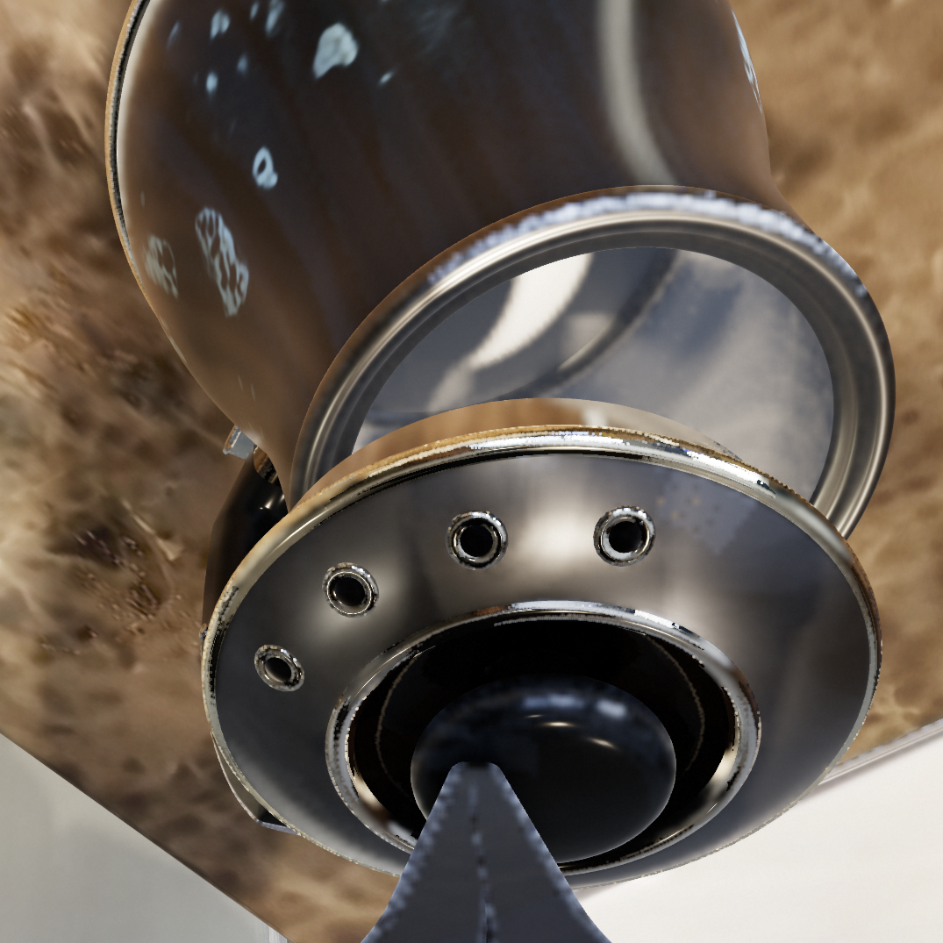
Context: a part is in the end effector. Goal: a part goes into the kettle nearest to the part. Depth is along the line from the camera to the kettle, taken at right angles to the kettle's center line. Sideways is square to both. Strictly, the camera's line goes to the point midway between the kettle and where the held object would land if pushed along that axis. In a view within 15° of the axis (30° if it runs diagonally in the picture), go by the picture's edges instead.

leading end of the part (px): (526, 624)
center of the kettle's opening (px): (601, 505)
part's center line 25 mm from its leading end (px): (542, 781)
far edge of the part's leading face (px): (600, 776)
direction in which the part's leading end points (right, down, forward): [0.01, -0.65, 0.76]
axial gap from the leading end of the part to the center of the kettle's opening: 21.6 mm
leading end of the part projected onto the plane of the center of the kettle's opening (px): (489, 524)
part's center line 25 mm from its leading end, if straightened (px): (581, 776)
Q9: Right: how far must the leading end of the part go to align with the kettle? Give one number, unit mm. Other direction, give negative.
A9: 16.1
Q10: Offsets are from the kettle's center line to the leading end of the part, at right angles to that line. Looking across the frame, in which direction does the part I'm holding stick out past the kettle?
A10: To the left.
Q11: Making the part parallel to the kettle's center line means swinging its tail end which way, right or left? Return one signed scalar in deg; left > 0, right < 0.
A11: -10
